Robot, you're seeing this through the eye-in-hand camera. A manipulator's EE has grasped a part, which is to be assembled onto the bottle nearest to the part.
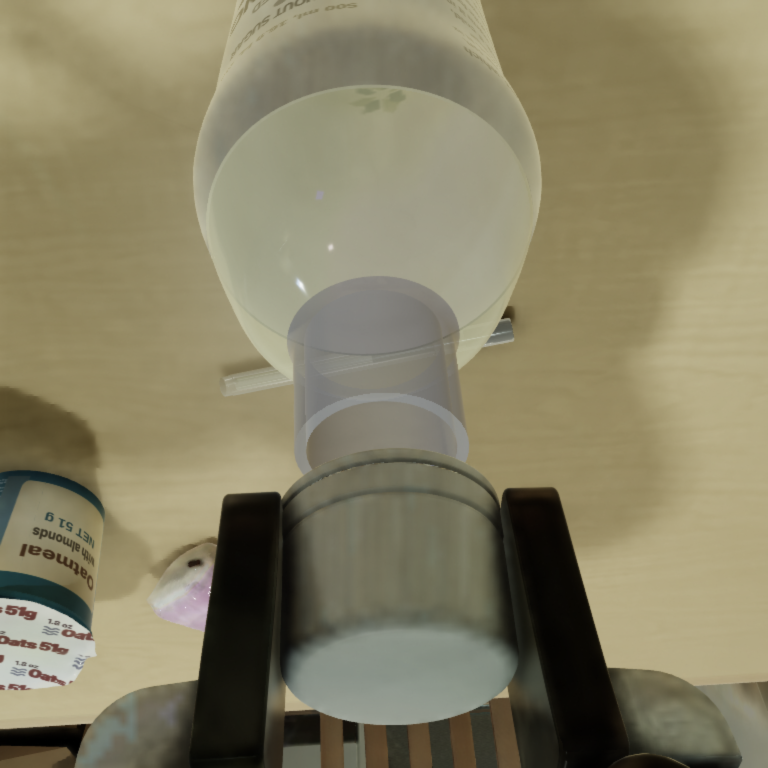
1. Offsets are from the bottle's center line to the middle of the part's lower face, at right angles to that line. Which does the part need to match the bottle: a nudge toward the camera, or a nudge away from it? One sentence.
It needs a nudge toward the camera.
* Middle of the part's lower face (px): (387, 516)
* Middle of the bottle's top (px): (382, 453)
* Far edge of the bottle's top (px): (385, 504)
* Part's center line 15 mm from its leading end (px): (392, 612)
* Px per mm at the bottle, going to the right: 7.1
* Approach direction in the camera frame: [-0.04, -0.72, 0.69]
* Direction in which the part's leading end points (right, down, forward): [-0.04, -0.72, 0.70]
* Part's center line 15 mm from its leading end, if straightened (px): (393, 613)
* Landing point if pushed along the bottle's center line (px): (385, 479)
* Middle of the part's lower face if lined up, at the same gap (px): (384, 490)
